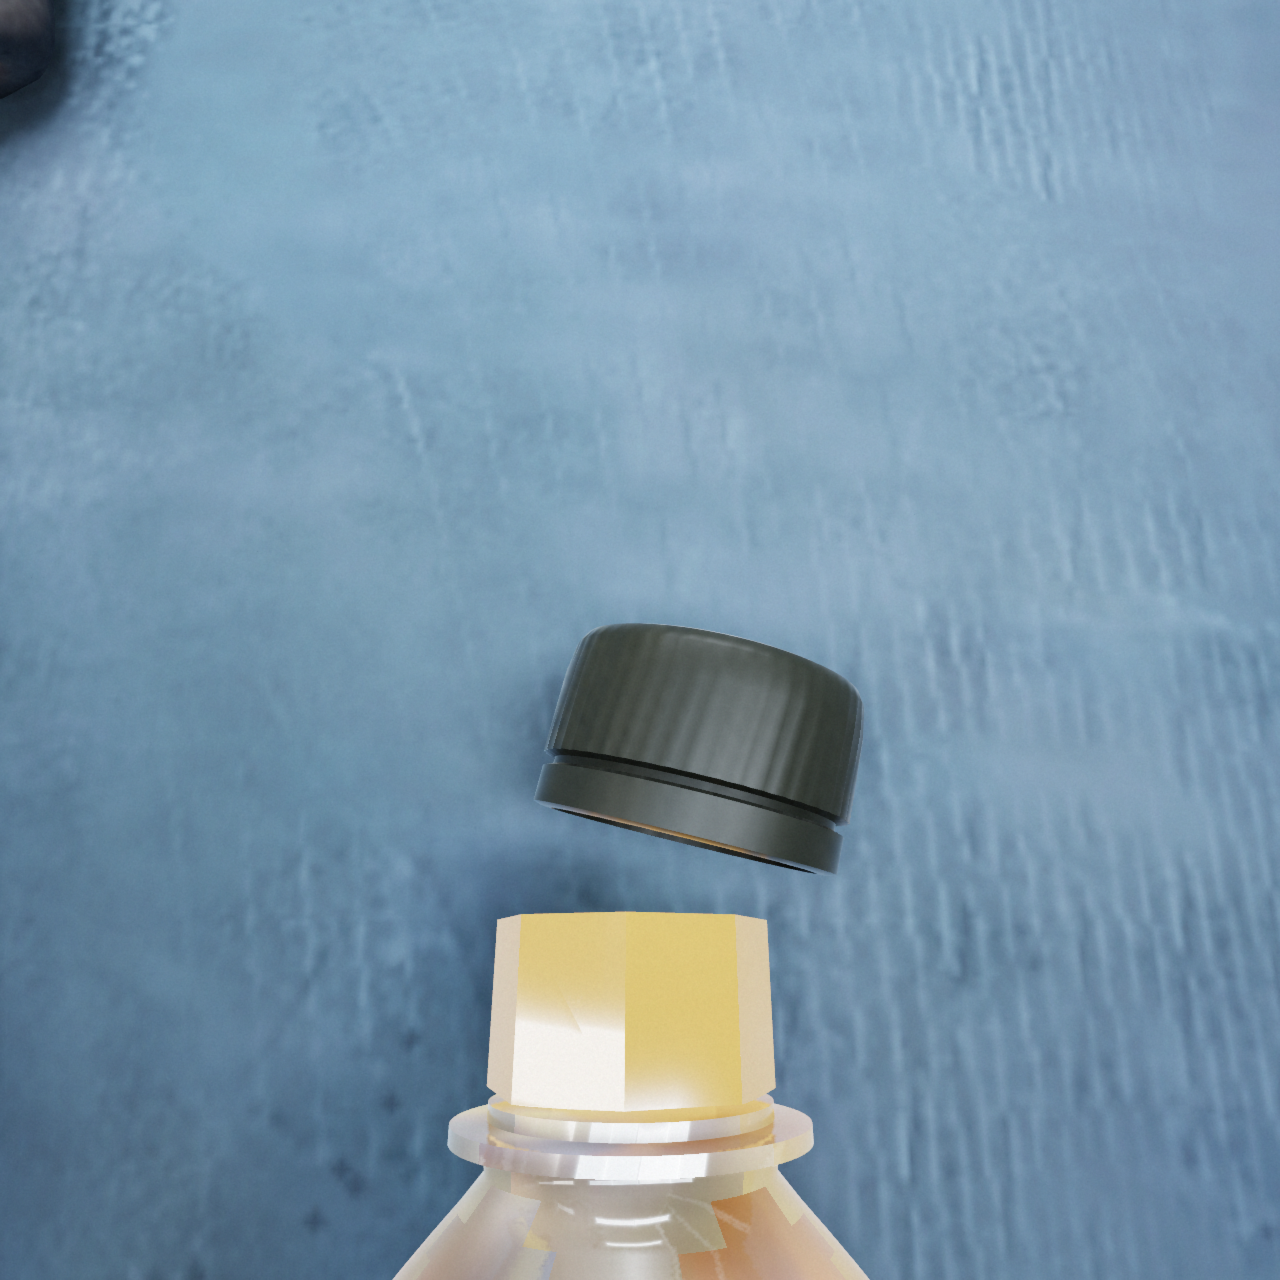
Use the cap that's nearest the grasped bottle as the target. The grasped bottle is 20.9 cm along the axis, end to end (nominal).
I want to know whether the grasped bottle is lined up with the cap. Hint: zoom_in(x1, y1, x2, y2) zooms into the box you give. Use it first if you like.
zoom_in(290, 580, 990, 1280)
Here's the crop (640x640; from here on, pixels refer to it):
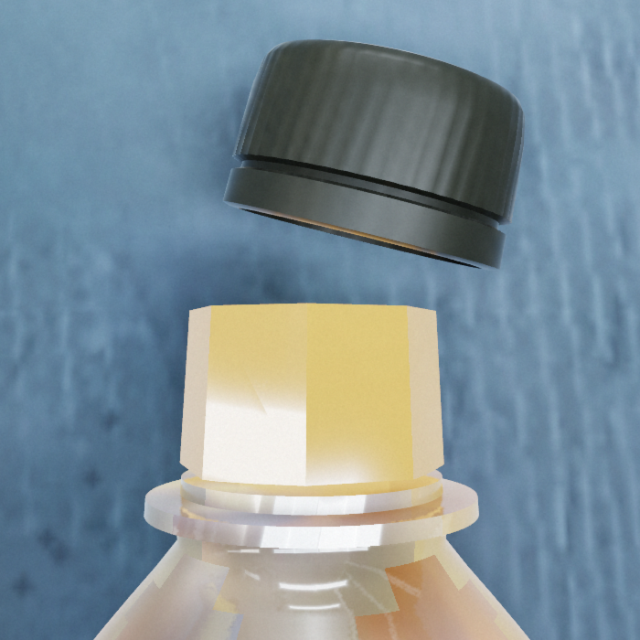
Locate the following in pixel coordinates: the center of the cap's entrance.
(358, 237)
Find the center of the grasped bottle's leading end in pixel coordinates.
(312, 309)
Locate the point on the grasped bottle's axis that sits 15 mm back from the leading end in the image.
(312, 483)
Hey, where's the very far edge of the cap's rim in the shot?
(355, 239)
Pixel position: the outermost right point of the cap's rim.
(481, 268)
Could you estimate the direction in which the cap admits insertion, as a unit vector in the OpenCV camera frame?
[0.23, -0.94, 0.24]
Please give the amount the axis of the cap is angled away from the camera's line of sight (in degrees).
89 degrees
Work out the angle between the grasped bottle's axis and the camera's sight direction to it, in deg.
87 degrees
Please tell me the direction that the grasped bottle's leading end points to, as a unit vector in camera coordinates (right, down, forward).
[0.00, -0.93, 0.37]
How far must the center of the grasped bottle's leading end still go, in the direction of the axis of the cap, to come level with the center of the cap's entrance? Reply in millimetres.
7.8 mm
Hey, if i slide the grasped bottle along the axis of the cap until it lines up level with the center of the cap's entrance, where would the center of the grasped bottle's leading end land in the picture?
(330, 230)
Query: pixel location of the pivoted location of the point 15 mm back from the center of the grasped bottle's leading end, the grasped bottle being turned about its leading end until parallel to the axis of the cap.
(274, 473)
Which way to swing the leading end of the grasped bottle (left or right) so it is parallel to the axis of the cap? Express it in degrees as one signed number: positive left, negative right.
-14
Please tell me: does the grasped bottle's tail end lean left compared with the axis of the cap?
no
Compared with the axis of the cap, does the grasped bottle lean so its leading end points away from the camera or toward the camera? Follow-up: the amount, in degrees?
away, 7 degrees
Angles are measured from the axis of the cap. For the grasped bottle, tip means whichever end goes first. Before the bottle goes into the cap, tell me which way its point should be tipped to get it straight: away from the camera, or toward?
Toward
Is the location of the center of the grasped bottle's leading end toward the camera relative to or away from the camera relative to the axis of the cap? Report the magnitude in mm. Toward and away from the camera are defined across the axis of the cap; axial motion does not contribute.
Hard to tell from this view: probably between 7.0 mm toward and 8.0 mm away. A closer look or another angle would help.
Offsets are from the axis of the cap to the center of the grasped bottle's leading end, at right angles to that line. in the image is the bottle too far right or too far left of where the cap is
too far left
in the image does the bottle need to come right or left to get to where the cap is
right
